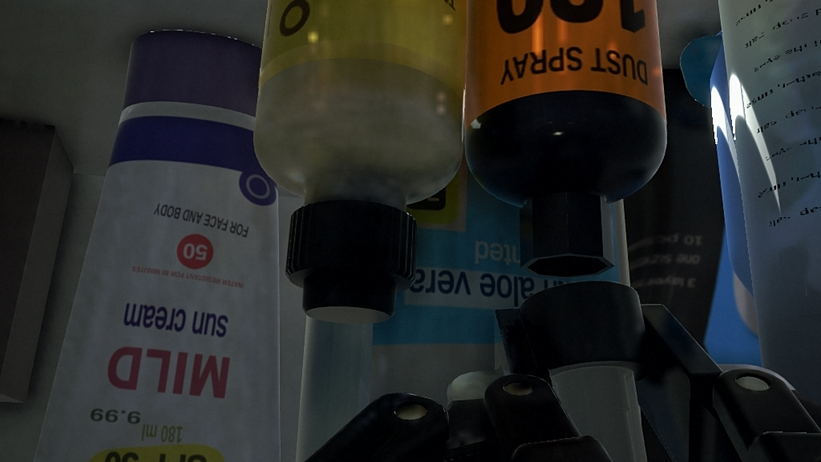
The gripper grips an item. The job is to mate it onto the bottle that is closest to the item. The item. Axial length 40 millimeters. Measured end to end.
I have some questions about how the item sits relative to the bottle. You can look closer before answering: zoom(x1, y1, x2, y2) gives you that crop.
zoom(450, 172, 740, 462)
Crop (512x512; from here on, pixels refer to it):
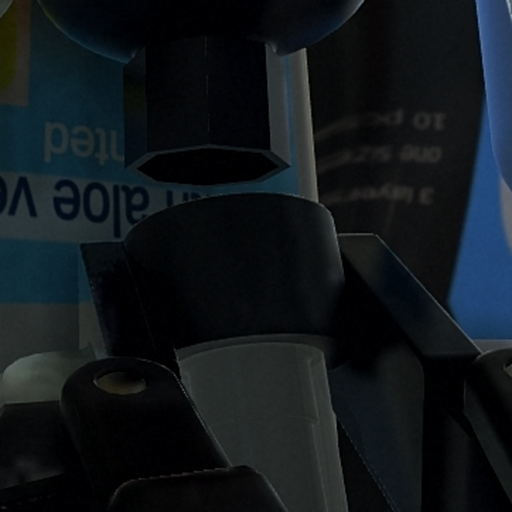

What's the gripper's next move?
Tilt the item's rear end 6° to the left and 8° further from the camera, pivoting on its leading end. Move the item 2.0 mm to the left. Then guide it straight on.

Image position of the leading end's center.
(226, 230)

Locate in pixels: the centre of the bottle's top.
(207, 167)

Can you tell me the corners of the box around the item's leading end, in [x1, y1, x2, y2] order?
[123, 190, 331, 265]

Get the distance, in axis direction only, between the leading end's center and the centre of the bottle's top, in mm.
8.2

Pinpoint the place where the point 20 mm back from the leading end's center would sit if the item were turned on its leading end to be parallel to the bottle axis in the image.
(232, 391)

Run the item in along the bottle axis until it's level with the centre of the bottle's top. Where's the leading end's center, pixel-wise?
(223, 167)

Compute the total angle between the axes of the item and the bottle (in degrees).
10
